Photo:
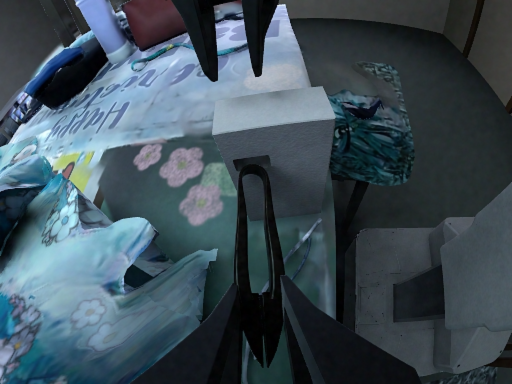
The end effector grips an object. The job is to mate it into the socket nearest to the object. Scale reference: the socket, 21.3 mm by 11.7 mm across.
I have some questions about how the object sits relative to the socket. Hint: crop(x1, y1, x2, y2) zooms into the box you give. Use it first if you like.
crop(170, 130, 320, 280)
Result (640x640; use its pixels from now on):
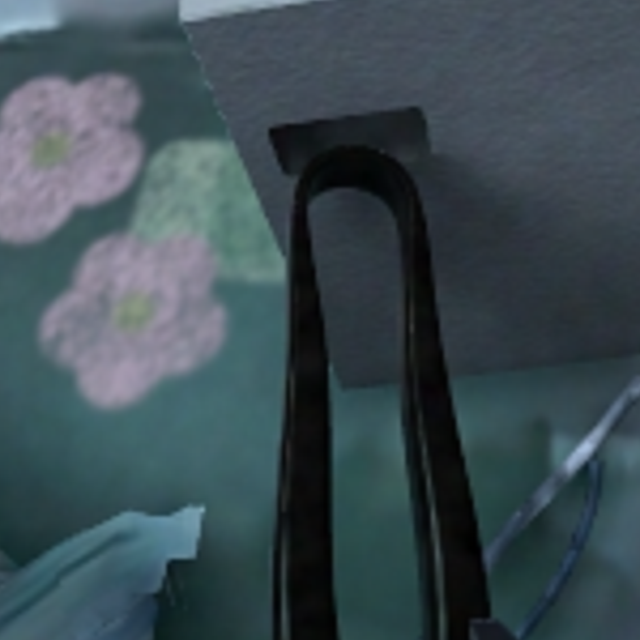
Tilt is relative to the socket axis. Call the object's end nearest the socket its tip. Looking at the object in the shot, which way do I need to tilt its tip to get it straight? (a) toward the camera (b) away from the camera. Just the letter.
b
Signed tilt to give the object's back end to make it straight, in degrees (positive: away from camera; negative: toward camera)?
-3°
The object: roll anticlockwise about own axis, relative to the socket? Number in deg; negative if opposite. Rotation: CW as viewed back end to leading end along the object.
-18
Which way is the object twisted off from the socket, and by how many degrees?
Clockwise, 18°
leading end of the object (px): (350, 161)
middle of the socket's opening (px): (351, 143)
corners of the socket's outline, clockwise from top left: (265, 127), (423, 105), (432, 158), (284, 178)
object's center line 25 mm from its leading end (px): (361, 329)
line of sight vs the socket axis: 52°
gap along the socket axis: 3 mm
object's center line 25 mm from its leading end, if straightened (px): (359, 325)
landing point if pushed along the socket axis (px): (349, 143)
